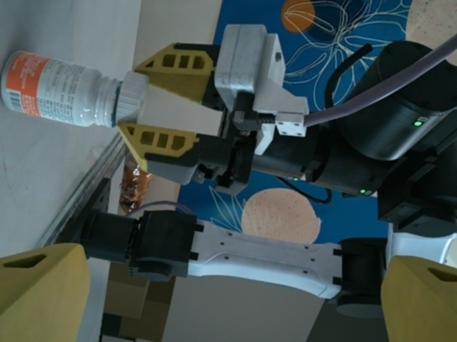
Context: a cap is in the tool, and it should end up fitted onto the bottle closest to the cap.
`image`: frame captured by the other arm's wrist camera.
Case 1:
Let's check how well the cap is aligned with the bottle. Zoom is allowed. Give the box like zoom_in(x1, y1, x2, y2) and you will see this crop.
zoom_in(60, 30, 180, 150)
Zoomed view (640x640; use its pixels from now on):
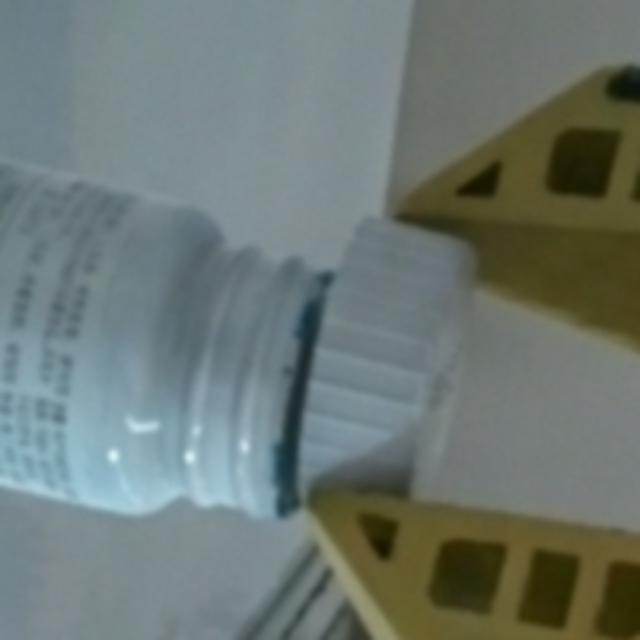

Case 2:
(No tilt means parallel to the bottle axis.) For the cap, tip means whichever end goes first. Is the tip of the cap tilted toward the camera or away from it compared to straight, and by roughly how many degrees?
Toward the camera, 2°

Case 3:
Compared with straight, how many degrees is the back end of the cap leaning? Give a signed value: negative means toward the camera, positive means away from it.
+2°

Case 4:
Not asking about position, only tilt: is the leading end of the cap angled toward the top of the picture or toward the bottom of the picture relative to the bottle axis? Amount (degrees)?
0°

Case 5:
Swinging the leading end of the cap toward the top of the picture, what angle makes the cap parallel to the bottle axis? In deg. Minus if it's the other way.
0

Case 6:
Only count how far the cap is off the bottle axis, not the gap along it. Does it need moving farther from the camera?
No.

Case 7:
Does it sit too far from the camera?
Yes.

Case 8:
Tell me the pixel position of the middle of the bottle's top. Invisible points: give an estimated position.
(315, 396)

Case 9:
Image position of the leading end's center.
(336, 362)

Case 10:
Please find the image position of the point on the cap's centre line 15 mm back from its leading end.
(442, 388)

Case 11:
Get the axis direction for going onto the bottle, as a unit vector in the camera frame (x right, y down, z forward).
[-0.97, -0.22, -0.08]

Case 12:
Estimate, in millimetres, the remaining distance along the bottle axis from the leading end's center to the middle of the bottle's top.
1.0 mm

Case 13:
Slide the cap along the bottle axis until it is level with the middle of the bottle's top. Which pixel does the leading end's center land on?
(329, 360)

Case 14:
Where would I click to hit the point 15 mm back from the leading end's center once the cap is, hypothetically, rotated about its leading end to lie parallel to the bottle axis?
(441, 387)

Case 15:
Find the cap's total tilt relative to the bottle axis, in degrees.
3°
